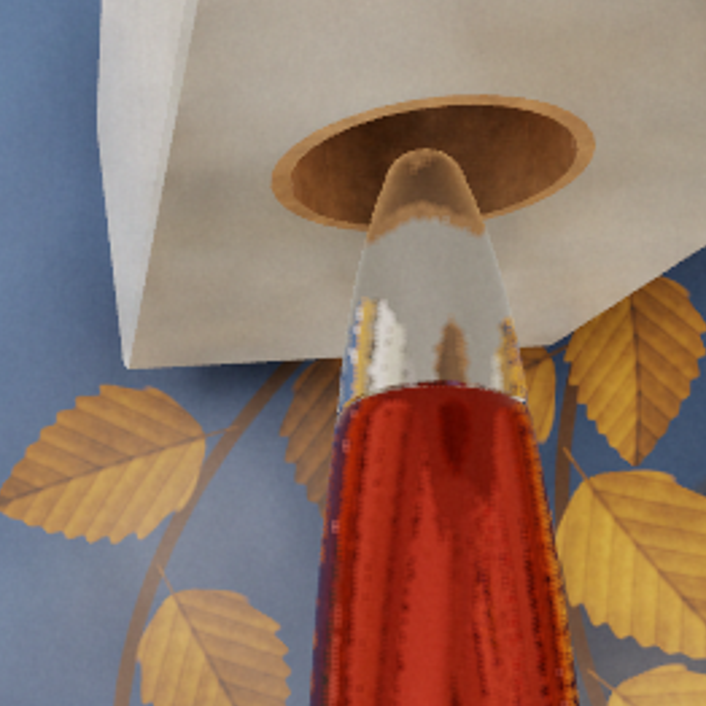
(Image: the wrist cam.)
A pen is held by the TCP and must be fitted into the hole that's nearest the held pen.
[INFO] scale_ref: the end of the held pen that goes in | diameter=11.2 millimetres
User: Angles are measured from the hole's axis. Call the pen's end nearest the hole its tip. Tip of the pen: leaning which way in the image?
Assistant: Right

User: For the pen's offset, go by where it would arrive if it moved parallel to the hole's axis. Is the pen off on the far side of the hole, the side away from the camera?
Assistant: No

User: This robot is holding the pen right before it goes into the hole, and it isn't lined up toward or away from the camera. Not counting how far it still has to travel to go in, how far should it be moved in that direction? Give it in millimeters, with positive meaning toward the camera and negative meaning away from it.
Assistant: -2.6 mm

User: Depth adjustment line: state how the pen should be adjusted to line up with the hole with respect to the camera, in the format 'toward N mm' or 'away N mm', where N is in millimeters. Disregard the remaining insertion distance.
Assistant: away 2.6 mm

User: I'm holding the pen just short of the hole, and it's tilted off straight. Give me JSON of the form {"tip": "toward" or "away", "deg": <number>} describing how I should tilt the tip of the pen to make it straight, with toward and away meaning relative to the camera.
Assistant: {"tip": "toward", "deg": 10.6}
